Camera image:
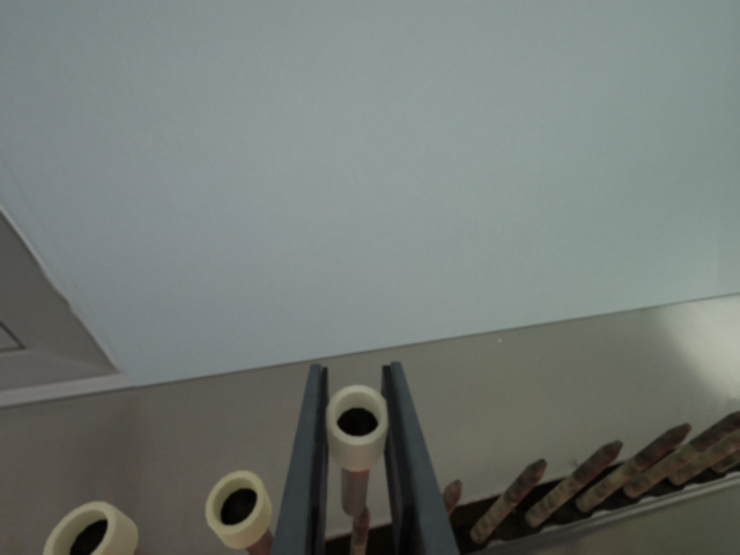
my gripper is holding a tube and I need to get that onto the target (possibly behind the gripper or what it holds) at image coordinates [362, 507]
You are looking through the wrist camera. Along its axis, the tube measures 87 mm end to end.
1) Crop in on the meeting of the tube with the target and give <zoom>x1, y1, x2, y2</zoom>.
<zoom>300, 435, 420, 555</zoom>
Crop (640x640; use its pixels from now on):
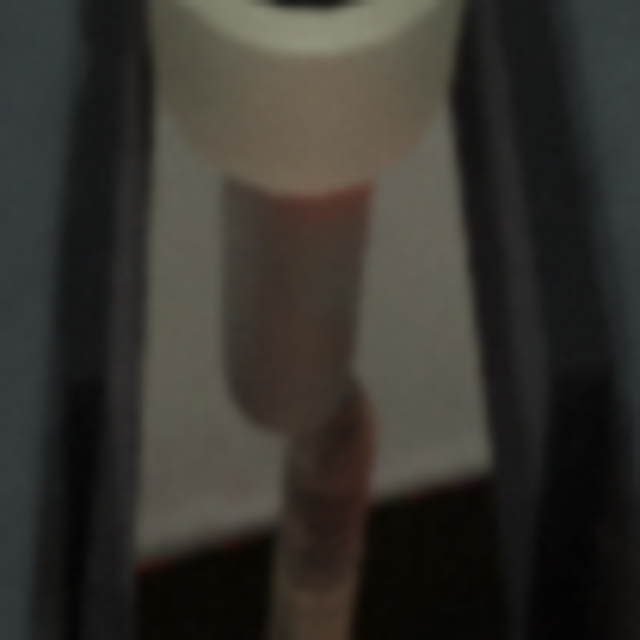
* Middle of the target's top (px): (337, 388)
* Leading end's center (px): (288, 359)
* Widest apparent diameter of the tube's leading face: 148 px
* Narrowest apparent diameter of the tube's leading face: 129 px
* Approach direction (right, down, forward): [-0.05, 0.76, 0.65]
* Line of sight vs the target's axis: 16 degrees
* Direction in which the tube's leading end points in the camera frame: [-0.05, 0.76, 0.65]
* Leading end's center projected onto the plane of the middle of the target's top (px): (288, 365)
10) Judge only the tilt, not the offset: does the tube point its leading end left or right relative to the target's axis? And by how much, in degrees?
0 degrees
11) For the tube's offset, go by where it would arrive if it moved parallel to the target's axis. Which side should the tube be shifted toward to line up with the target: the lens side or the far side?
the lens side
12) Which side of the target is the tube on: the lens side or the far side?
the far side
